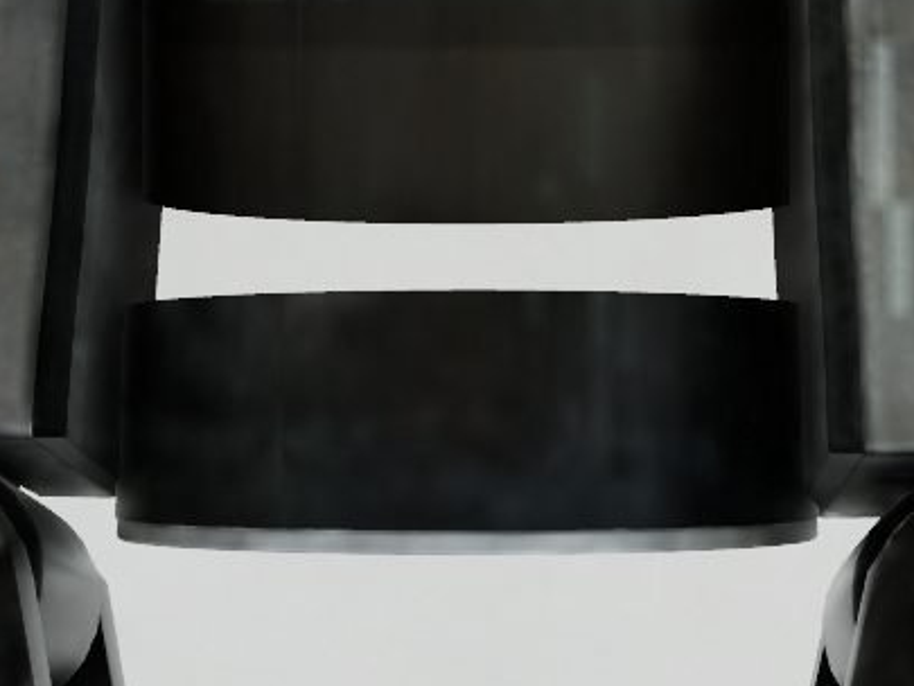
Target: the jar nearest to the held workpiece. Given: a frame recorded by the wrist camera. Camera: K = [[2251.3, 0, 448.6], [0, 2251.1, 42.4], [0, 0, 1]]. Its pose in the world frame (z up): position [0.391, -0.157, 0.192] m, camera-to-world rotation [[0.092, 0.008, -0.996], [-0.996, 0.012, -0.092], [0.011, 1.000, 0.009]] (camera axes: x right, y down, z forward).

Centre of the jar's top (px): x=473, y=195
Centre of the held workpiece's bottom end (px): x=466, y=310
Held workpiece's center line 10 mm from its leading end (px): x=466, y=483
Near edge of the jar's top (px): x=474, y=225
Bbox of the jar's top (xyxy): [139, 172, 802, 224]
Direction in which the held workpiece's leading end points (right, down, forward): [0.00, -0.99, 0.17]
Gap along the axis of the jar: 7 mm
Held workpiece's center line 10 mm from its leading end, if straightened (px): x=467, y=480
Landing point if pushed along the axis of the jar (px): x=464, y=200
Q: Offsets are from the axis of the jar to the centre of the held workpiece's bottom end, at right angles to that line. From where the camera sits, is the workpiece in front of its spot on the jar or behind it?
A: in front
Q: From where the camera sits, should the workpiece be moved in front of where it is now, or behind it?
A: behind
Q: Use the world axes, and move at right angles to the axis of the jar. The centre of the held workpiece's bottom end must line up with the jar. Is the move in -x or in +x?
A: -x
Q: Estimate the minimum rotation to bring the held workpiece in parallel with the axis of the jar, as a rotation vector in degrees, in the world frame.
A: [2, -10, 0]
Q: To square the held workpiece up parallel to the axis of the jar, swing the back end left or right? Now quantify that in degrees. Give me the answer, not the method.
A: 0 degrees
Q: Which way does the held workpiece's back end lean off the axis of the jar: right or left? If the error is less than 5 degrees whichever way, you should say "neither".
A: neither
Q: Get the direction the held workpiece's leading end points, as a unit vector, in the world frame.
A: [-0.18, -0.03, -0.98]
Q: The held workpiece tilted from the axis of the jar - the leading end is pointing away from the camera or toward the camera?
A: Away
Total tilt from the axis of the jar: 10 degrees
